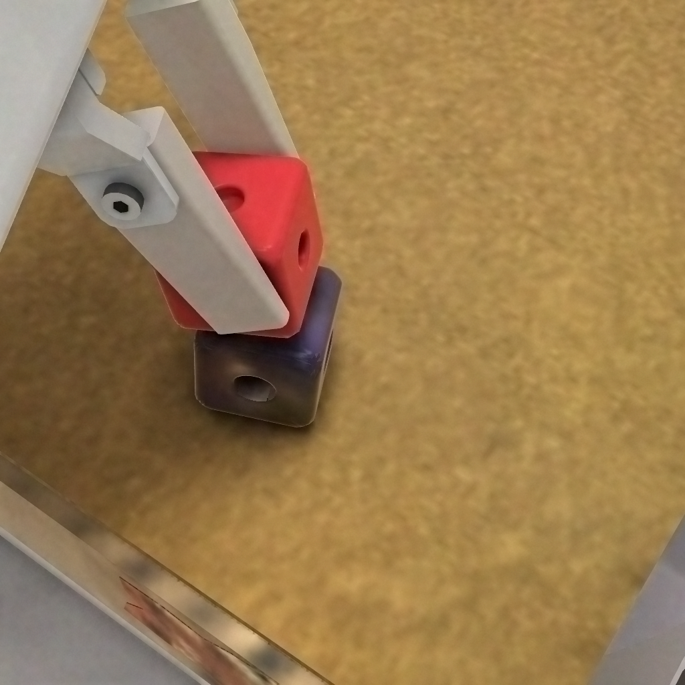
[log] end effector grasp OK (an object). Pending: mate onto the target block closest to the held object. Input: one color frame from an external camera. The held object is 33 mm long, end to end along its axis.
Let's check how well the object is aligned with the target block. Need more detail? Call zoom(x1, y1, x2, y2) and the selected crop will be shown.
zoom(160, 170, 440, 450)
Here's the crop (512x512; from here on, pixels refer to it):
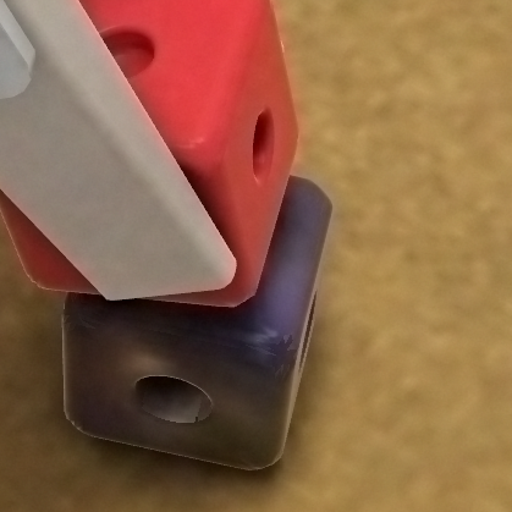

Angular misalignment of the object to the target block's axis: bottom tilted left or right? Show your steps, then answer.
Bottom at (169, 213)
30 mm back along its center line: (125, 69)
If it were straight, that would be at (174, 73)
The difference has a component of 49.7 px left
At about 7.68 px/mm, that's 49.7 / 7.68 = 6.5 mm
Its tail end leans asin(6.5 / 30) = 13° that way, so its bottom points right
Answer: Right

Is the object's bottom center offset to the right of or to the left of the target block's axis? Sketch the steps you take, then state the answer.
Bottom at (169, 213), target block at (202, 241)
Gap along the axis ≈ 6.4 mm
Pushed straight on, it lands at (167, 240)
Its miss has a component of 34.6 px left
Scale that way ≈ 6.9 px/mm
Offset = 34.6 / 6.9 = 5.0 mm
Answer: Left

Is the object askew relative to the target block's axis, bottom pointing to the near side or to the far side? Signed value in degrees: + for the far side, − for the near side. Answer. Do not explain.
-1
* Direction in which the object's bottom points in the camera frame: [0.13, 0.59, 0.80]
